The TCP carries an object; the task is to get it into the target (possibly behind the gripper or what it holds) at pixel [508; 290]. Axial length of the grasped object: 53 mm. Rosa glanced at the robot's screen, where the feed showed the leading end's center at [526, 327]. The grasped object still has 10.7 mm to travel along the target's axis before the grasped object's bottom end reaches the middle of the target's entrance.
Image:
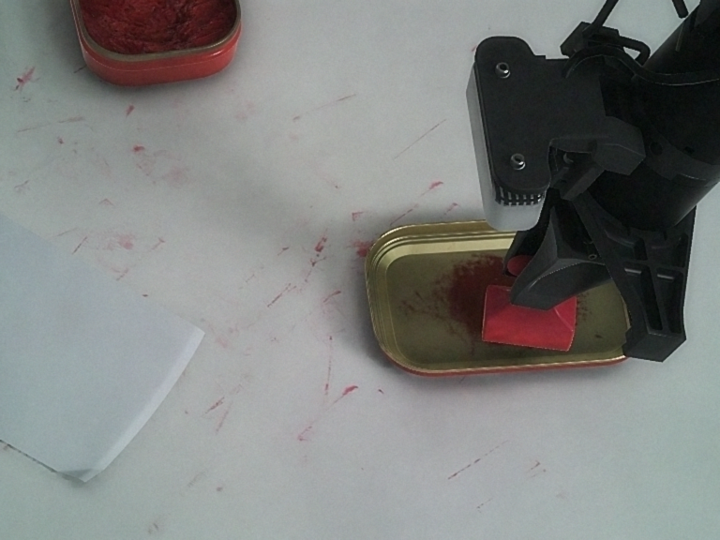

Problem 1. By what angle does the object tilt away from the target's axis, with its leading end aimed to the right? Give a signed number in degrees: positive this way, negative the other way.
0
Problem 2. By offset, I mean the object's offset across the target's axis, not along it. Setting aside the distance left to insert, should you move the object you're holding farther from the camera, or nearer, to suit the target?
Farther
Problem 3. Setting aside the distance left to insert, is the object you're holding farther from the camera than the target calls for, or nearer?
Nearer
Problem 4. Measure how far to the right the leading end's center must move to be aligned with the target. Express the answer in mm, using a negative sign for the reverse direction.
-12
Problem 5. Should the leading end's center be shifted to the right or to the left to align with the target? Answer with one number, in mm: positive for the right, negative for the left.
-12
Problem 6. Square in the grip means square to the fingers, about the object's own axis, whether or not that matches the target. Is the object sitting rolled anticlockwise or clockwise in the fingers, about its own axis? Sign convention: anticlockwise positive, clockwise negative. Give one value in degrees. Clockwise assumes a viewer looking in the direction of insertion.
-13
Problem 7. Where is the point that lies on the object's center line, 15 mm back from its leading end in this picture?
[530, 309]
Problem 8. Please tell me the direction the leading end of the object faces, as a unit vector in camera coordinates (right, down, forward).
[-0.07, 0.57, 0.82]
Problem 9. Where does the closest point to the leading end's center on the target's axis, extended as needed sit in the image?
[511, 277]
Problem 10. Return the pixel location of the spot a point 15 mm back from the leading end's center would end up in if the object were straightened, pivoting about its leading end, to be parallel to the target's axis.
[530, 309]
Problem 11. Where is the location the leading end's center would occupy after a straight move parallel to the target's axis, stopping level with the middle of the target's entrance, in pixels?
[523, 340]
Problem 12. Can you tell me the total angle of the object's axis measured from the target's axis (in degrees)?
0 deg
